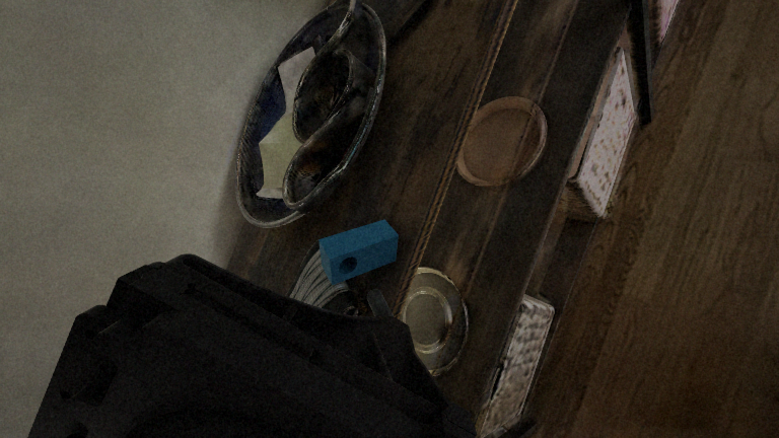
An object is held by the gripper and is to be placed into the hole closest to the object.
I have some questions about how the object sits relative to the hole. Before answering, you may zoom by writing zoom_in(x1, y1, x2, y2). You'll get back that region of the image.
zoom_in(310, 240, 420, 350)
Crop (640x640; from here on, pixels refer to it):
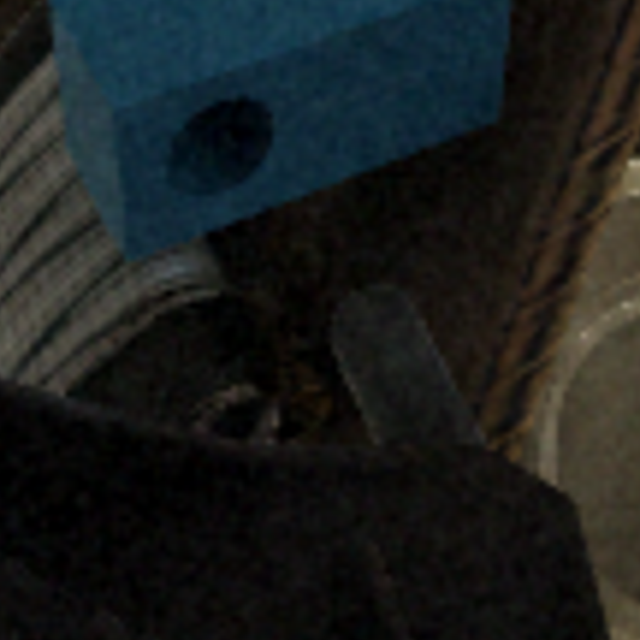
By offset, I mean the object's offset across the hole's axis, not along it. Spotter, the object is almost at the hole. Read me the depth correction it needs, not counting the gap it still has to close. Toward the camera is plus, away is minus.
+5.3 mm
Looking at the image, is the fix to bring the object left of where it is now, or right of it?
The fix is to bring it left.
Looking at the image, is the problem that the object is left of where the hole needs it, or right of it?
It's right of it.
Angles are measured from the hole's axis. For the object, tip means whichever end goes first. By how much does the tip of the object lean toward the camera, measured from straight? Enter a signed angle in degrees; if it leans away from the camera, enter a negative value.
-8°
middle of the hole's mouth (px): (221, 148)
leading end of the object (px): (366, 313)
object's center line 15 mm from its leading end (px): (413, 409)
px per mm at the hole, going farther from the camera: 5.1
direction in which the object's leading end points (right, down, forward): [-0.39, -0.50, 0.78]
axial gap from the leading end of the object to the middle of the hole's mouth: 28.2 mm
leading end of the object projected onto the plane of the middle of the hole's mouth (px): (262, 153)
